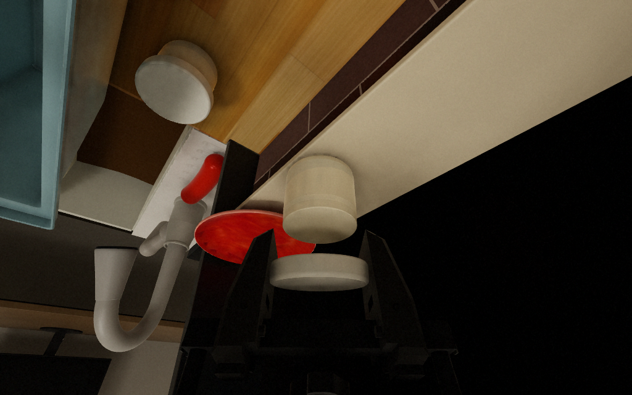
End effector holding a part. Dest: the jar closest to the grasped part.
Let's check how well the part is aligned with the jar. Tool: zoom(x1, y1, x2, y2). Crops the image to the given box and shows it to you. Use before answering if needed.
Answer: zoom(260, 170, 390, 300)
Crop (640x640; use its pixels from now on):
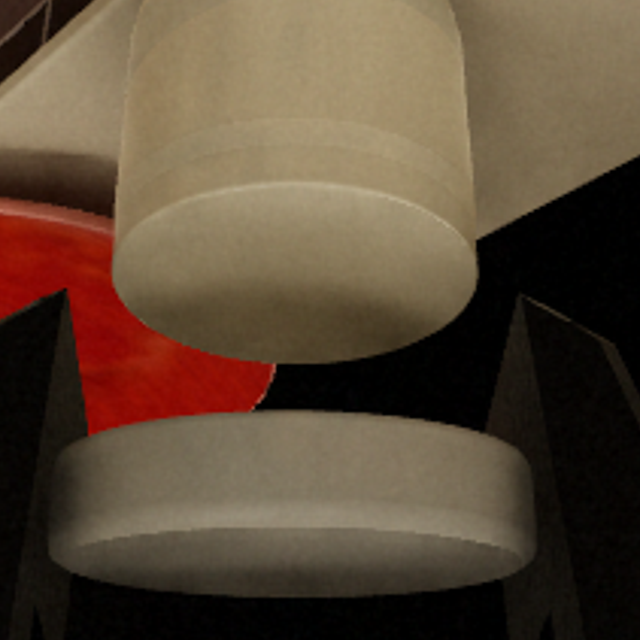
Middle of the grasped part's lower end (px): [291, 471]
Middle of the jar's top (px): [294, 286]
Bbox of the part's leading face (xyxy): [54, 409, 530, 515]
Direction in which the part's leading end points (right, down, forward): [0.01, -0.89, 0.45]
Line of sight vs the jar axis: 61°
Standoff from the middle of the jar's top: 22 mm
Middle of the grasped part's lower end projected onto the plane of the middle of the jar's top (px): [292, 272]
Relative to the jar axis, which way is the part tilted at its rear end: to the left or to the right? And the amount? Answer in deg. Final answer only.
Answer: 0°
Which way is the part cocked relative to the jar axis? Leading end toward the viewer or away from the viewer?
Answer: Toward
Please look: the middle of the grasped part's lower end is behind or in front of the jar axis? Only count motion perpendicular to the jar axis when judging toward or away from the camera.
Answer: In front
